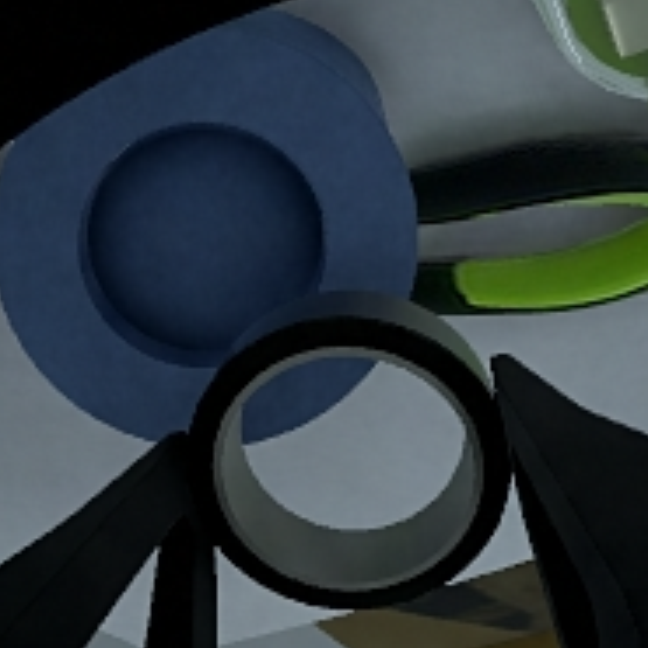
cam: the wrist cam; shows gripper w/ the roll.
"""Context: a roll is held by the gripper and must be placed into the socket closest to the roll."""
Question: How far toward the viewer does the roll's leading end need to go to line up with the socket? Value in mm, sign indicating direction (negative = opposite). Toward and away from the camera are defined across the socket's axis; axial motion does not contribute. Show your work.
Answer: Leading end at (352, 432), socket at (201, 249)
Gap along the axis ≈ 36.8 mm
Pushed straight in, it lands at (333, 359)
Its miss has a component of 118.1 px away from the viewer
Scale that way ≈ 4.61 px/mm
Offset = 118.1 / 4.61 = 25.6 mm
=> 25.6
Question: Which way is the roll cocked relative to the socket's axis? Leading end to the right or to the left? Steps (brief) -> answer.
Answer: Leading end at (352, 432)
10 mm back along its center line: (349, 455)
If it were straight, that would be at (359, 457)
The difference has a component of 9.4 px to the left
At about 6.11 px/mm, that's 9.4 / 6.11 = 1.5 mm
Its tail end leans asin(1.5 / 10) = 9° that way, so its leading end points to the right
=> right
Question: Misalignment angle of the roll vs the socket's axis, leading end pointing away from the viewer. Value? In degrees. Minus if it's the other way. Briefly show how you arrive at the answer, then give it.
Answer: If it were straight, the roll would be seen about 26° from end-on
It's seen about 23° from end-on
Its tail end leans 26 - 23 = 3° toward the viewer, so its leading end points away from the viewer
=> 3
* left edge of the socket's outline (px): (78, 256)
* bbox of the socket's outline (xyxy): [77, 122, 326, 368]
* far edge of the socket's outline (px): (210, 368)
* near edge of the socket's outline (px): (194, 122)
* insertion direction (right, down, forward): [-0.17, -0.29, 0.94]
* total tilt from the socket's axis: 9 degrees
